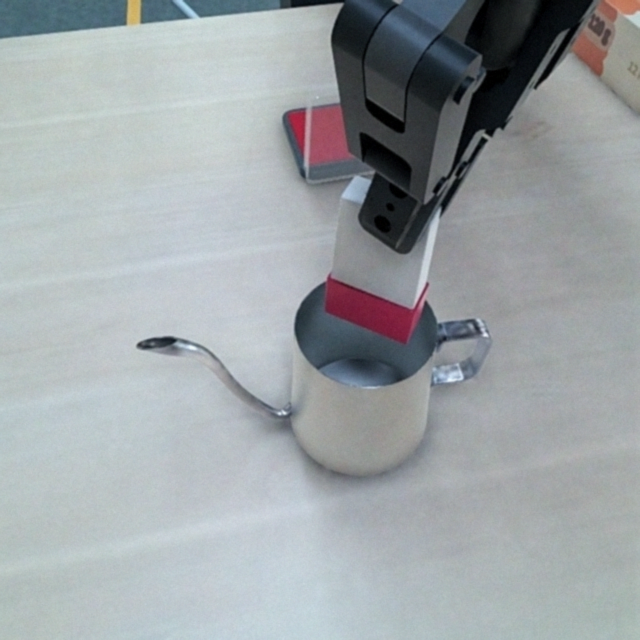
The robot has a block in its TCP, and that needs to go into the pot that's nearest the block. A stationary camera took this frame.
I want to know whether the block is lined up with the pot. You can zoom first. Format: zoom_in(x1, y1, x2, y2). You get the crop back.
zoom_in(250, 190, 500, 440)
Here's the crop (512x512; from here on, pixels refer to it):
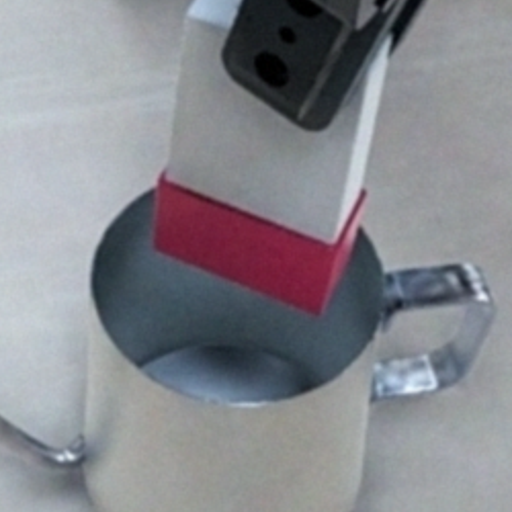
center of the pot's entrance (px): (237, 278)
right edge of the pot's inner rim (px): (383, 292)
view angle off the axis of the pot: 37.3°
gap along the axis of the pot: 5 mm
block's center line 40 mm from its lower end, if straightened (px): (264, 120)
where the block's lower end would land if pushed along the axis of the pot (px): (249, 268)
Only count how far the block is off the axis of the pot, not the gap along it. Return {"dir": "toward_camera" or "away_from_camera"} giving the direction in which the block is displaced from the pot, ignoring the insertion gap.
{"dir": "away_from_camera"}
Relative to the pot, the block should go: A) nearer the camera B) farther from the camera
A
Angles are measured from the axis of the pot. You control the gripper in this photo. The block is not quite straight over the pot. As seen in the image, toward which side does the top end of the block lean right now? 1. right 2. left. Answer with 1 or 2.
1
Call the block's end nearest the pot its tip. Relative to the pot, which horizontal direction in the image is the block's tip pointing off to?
Left
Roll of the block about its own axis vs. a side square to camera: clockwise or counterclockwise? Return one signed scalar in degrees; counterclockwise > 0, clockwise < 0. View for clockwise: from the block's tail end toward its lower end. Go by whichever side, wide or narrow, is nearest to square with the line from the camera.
-15.6
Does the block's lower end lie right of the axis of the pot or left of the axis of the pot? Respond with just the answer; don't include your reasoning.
right
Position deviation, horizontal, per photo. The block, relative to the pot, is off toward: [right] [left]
Right
